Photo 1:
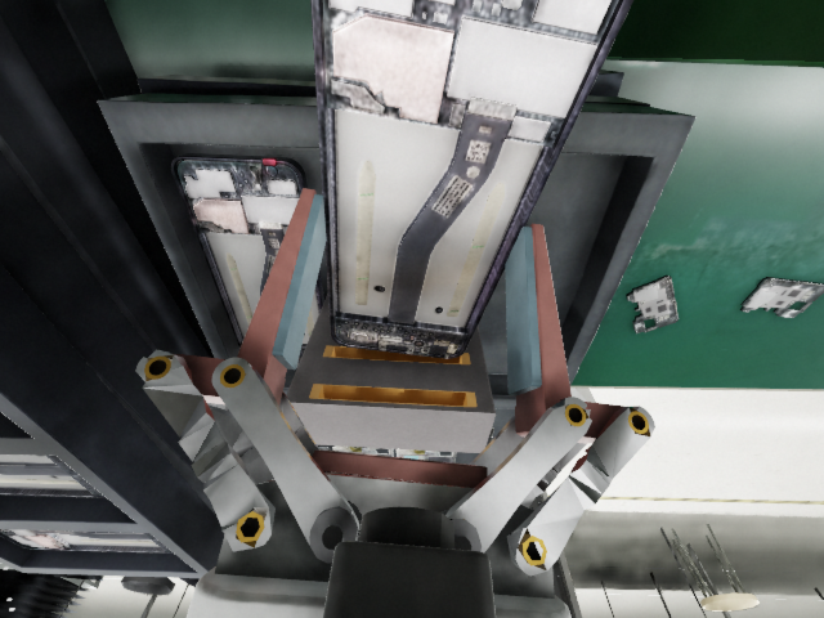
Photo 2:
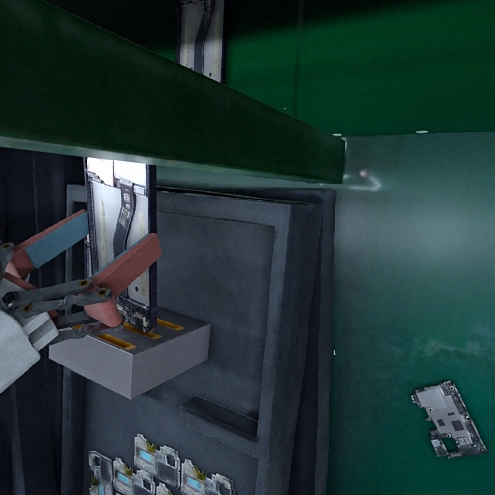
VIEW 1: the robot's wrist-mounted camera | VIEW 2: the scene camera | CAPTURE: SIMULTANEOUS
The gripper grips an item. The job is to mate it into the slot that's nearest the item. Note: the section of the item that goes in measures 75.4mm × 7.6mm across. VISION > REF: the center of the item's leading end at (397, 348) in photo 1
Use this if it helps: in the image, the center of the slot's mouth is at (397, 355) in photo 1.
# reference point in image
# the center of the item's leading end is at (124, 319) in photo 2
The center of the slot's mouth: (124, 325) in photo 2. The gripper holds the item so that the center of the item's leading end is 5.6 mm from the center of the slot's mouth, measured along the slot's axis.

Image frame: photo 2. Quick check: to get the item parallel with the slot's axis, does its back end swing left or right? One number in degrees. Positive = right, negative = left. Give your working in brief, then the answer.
Leading end at (124, 319)
50 mm back along its center line: (122, 270)
If it were straight, that would be at (127, 265)
The difference has a component of 4.5 px left
At about 1.19 px/mm, that's 4.5 / 1.19 = 3.8 mm
Its back end leans asin(3.8 / 50) = 4° that way, so its leading end points right
Answer: 4
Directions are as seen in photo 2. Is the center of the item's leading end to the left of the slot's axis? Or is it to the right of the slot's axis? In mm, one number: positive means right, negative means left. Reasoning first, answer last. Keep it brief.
Leading end at (124, 319), slot at (124, 325)
Gap along the axis ≈ 5.6 mm
Pushed straight in, it lands at (124, 325)
Its miss has a component of 0.0 px left
Scale that way ≈ 1.14 px/mm
Offset = 0.0 / 1.14 = 0.0 mm
Answer: 0.0
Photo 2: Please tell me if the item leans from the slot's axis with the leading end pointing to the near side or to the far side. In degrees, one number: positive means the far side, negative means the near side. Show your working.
If it were straight, the item would be seen about 70° from end-on
It's seen about 58° from end-on
Its back end leans 70 - 58 = 12° to the near side, so its leading end points to the far side
Answer: 12
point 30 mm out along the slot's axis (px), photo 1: (398, 315)
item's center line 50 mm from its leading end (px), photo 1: (409, 288)
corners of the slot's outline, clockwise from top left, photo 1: (334, 346), (461, 353), (462, 364), (330, 357)
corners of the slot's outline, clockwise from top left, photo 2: (92, 315), (100, 313), (158, 335), (150, 338)
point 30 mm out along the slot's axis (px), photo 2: (125, 293)
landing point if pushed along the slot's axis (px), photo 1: (397, 355)
